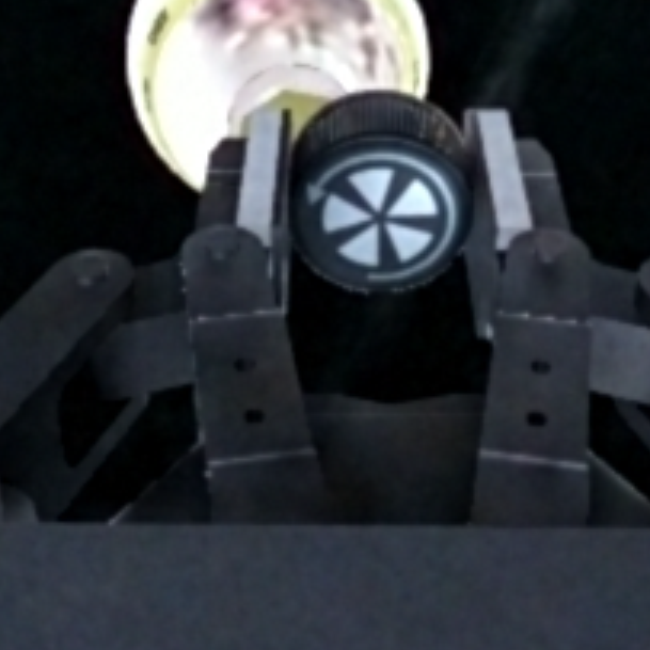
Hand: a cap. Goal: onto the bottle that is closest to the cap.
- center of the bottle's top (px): (296, 149)
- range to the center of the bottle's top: 22.1 cm
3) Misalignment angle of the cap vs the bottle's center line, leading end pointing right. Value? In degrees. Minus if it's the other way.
8
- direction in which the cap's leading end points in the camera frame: [0.01, -0.54, 0.84]
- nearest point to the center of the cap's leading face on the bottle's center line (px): (299, 166)
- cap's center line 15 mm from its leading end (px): (379, 214)
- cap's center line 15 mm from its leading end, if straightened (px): (389, 201)
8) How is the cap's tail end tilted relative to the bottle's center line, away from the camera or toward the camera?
away
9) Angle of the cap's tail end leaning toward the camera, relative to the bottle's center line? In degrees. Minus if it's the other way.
-8
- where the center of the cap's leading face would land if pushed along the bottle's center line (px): (372, 152)
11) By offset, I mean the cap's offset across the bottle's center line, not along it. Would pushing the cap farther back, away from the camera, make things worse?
Yes
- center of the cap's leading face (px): (378, 169)
